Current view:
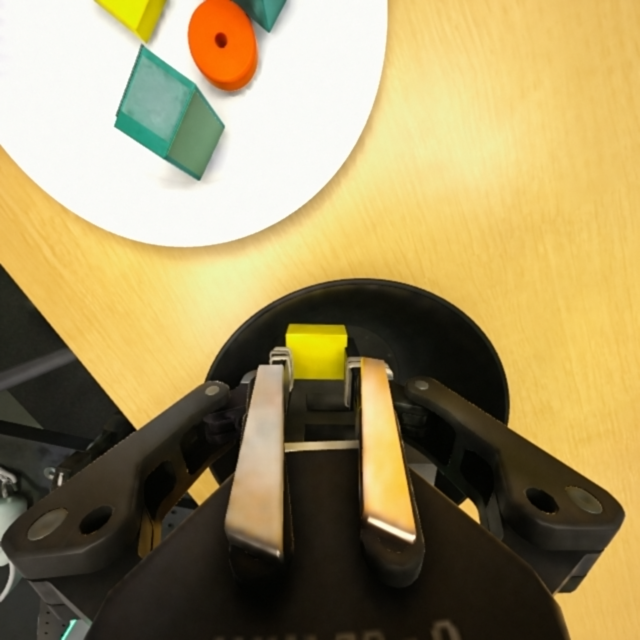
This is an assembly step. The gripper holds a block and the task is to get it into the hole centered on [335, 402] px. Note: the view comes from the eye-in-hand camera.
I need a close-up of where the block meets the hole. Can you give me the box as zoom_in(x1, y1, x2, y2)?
zoom_in(180, 250, 400, 470)
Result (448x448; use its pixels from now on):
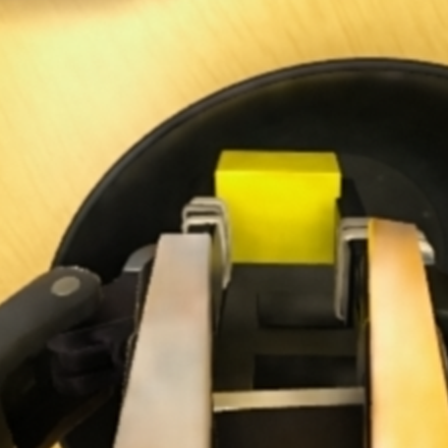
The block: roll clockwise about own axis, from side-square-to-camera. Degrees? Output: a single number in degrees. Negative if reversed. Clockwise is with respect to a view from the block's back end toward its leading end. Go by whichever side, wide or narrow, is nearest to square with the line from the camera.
0
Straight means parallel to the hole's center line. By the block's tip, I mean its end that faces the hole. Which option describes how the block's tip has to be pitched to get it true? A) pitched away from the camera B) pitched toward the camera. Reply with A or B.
B
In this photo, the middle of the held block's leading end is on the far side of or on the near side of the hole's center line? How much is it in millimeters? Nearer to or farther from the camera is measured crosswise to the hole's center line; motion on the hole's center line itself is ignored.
7.3 mm to the near side
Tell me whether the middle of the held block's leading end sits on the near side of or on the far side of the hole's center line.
Near side
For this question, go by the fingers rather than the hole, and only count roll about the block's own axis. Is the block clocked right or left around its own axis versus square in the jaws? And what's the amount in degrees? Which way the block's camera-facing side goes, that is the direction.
2 deg left
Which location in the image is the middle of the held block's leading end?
(278, 248)
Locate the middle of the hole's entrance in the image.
(315, 309)
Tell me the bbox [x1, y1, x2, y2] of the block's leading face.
[218, 234, 336, 265]
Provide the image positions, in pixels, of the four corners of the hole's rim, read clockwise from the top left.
(257, 291), (369, 292), (381, 330), (254, 328)
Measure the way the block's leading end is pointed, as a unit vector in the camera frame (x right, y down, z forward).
[-0.02, 0.94, 0.35]
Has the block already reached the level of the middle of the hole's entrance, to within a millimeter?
No
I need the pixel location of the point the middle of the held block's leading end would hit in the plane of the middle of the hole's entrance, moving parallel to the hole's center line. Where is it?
(276, 321)
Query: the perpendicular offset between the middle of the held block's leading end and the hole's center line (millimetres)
14.1
